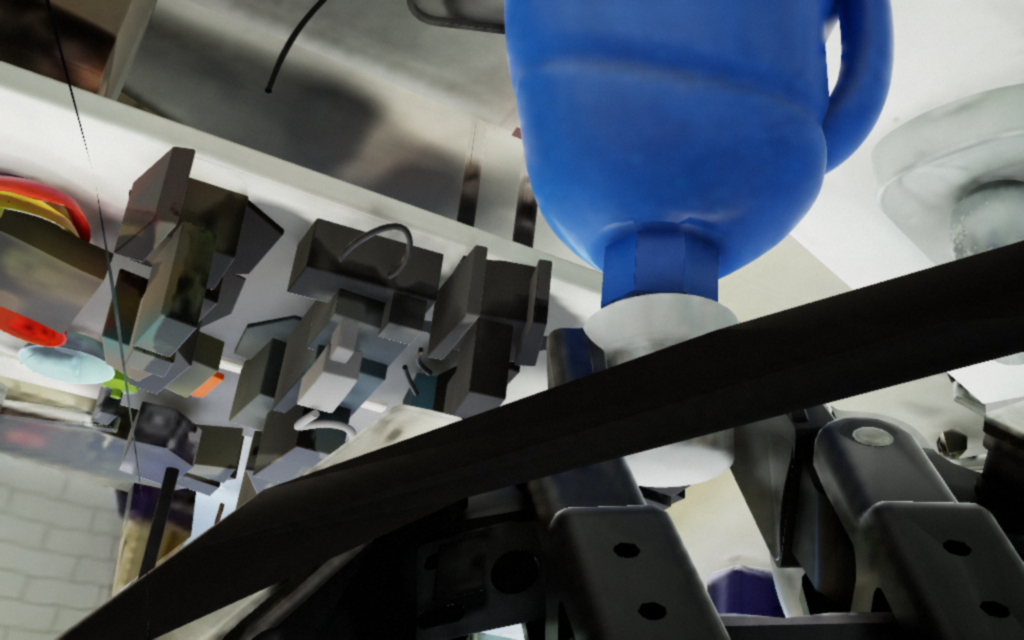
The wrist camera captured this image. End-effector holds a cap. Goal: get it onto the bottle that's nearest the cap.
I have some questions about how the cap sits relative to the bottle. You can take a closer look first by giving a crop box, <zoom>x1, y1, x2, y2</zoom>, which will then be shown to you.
<zoom>500, 270, 820, 590</zoom>
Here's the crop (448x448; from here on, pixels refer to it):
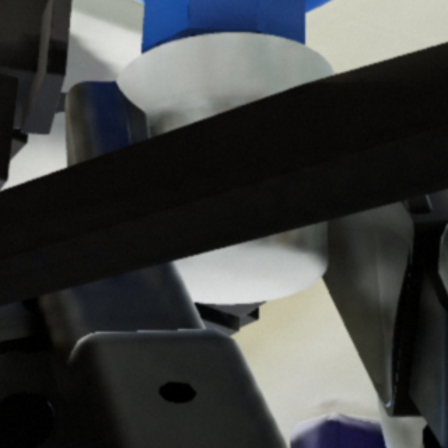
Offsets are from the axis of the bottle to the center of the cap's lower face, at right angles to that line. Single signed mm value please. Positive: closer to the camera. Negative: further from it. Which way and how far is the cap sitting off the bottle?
2
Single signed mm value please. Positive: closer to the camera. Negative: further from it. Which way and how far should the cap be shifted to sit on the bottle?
-2
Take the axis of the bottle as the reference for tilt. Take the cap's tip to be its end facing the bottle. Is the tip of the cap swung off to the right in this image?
No.
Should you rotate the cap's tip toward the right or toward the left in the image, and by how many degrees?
Toward the right, 6°
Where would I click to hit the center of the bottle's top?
[222, 68]
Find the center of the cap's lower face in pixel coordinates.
[223, 82]
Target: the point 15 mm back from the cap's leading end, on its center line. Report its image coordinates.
[234, 203]
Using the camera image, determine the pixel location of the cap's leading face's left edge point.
[113, 89]
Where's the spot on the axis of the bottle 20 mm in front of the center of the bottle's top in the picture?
[215, 227]
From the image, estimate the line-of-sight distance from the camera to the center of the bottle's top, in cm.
17.3 cm
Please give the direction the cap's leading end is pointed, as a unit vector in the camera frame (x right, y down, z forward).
[-0.01, -0.88, 0.47]
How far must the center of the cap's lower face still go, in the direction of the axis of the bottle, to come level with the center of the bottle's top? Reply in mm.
3 mm
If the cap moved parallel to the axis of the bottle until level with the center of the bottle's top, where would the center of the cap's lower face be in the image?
[224, 58]
